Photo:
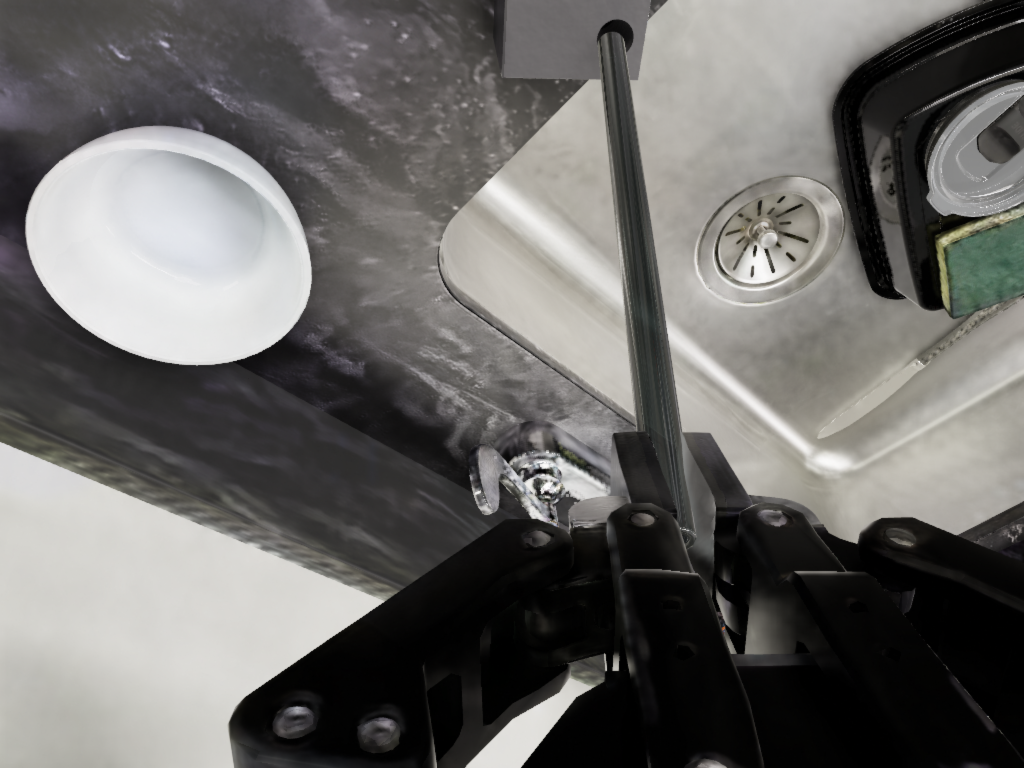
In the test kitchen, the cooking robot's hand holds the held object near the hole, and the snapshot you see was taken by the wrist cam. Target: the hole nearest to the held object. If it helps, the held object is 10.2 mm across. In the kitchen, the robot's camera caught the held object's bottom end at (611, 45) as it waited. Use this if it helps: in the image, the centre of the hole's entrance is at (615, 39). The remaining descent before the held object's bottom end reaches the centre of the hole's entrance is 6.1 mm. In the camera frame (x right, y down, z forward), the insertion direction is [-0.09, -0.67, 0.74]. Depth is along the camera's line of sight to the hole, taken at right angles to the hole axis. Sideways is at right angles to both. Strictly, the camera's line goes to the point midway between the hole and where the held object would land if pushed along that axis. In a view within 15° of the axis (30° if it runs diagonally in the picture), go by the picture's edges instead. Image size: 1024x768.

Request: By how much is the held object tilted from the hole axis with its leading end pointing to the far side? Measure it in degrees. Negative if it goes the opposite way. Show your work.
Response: Leading end at (611, 45)
50 mm back along its center line: (619, 115)
If it were straight, that would be at (638, 96)
The difference has a component of 6.8 px to the far side
At about 2.75 px/mm, that's 6.8 / 2.75 = 2.5 mm
Its tail end leans asin(2.5 / 50) = 3° that way, so its leading end points to the near side
Final answer: -3
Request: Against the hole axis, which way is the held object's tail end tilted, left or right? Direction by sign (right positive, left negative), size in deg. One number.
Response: -10
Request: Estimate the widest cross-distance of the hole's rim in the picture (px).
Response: 40
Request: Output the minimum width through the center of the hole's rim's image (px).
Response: 35
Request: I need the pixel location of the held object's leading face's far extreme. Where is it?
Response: (617, 56)
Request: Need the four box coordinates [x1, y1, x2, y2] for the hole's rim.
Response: [596, 19, 633, 58]
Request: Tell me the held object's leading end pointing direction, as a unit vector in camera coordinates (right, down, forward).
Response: [0.02, -0.76, 0.65]
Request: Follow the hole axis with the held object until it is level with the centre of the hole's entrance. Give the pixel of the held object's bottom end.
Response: (608, 39)
